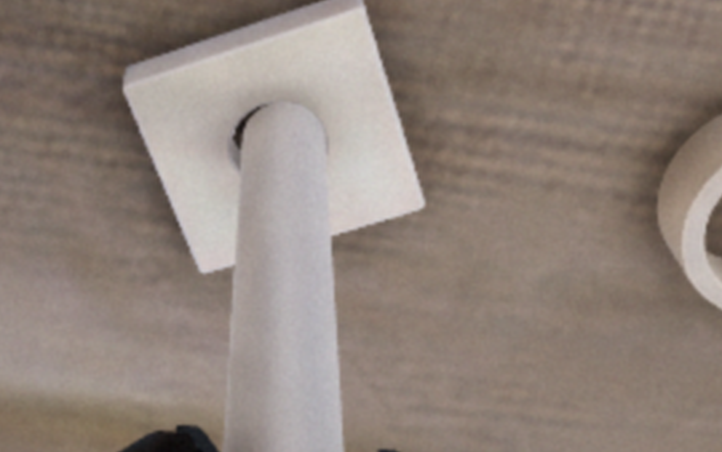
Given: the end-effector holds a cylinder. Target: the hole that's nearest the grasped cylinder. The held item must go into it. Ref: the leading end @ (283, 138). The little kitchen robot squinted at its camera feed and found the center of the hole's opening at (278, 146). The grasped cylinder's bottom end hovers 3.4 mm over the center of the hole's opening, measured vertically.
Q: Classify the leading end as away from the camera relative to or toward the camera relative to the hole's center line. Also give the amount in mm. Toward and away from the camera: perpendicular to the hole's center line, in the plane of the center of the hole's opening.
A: Toward, 3.2 mm
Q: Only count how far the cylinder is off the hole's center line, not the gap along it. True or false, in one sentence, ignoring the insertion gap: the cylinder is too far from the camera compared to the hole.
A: False, it is not too far from the camera.
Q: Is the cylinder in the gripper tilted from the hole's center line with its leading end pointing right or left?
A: Right
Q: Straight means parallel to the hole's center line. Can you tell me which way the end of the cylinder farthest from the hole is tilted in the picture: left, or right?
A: Left
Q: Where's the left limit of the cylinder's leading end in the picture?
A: (242, 142)
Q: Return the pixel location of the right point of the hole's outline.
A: (325, 141)
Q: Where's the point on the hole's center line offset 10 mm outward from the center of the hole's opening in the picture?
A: (281, 172)
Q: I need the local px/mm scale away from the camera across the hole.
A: 4.8
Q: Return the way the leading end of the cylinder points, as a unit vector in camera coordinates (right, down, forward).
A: [0.03, -0.49, 0.87]
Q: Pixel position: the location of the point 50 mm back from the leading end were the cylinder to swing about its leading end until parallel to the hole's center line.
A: (302, 292)
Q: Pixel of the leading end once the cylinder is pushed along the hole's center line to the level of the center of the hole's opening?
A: (282, 130)
